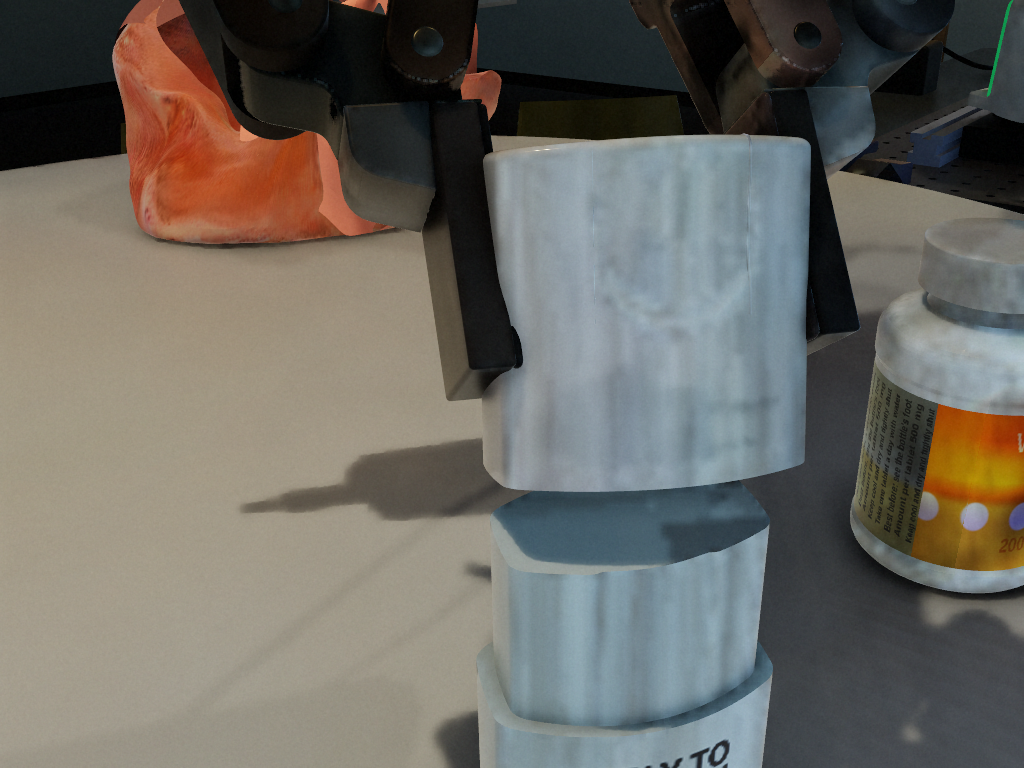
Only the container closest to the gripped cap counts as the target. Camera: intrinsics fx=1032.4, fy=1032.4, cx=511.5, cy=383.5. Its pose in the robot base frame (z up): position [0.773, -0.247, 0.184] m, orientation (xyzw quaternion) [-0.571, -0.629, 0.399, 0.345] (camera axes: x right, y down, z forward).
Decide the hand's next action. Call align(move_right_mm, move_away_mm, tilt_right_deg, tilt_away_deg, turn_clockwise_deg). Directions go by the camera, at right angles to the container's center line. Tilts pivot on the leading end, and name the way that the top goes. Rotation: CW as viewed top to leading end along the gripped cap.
align(-1.7, -3.7, 3, -16, 0)

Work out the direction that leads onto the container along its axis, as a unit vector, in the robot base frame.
[0.00, 0.00, -1.00]

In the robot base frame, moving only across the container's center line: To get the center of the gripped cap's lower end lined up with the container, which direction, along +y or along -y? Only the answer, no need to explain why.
-y

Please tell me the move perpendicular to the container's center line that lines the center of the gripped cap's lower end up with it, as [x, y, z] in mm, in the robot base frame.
[3.7, -1.7, 0.0]

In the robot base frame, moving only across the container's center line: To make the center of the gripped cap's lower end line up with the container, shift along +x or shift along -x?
+x

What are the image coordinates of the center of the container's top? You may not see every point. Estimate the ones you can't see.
(628, 515)

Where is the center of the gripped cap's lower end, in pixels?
(641, 463)

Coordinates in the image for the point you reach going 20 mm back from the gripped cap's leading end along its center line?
(638, 326)

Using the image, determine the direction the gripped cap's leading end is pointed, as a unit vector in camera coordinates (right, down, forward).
[0.04, 0.98, 0.17]

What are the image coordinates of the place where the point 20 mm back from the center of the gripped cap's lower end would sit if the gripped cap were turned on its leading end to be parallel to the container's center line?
(646, 336)

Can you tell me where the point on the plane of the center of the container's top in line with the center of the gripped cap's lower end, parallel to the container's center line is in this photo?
(640, 502)
